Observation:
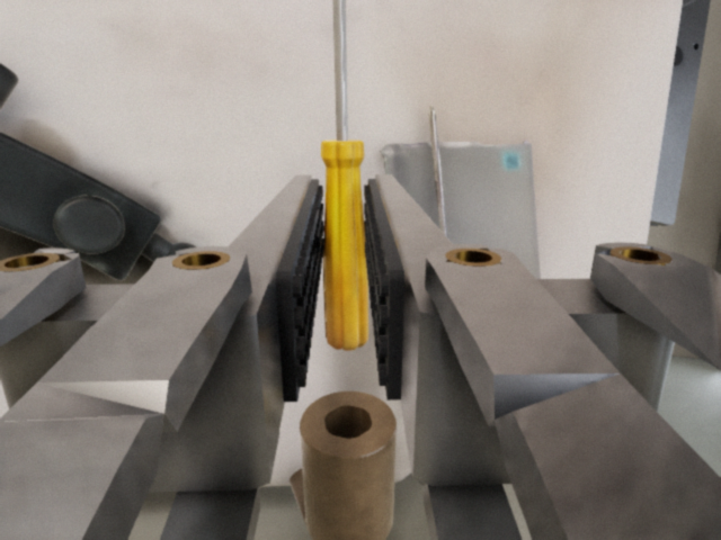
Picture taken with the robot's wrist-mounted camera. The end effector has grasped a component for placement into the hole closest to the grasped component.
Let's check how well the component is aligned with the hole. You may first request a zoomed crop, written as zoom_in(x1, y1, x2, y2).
zoom_in(180, 170, 550, 540)
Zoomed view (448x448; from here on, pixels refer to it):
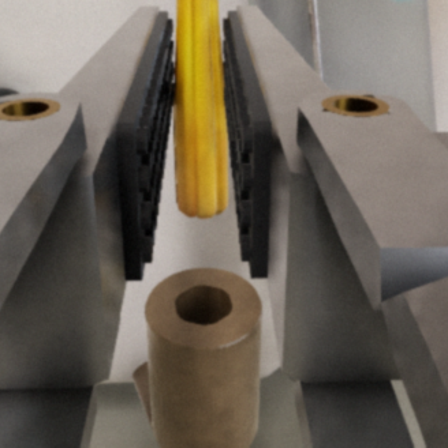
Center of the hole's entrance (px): [203, 304]
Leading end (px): [202, 210]
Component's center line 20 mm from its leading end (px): [200, 133]
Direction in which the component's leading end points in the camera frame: [0.01, 0.95, 0.32]
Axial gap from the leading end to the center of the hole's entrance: 0.029 m
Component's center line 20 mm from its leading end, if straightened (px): [201, 136]
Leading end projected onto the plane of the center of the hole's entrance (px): [203, 303]
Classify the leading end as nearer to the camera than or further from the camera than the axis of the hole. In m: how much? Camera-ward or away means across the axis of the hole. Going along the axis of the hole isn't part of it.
0.000 m
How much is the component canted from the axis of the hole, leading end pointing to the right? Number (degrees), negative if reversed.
1
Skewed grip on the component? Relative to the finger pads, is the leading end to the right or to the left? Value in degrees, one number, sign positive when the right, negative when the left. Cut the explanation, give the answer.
1
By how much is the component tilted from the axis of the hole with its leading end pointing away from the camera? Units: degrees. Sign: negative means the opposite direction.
-6
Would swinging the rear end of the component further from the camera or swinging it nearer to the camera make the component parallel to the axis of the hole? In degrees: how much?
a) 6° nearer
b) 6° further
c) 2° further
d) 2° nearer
a
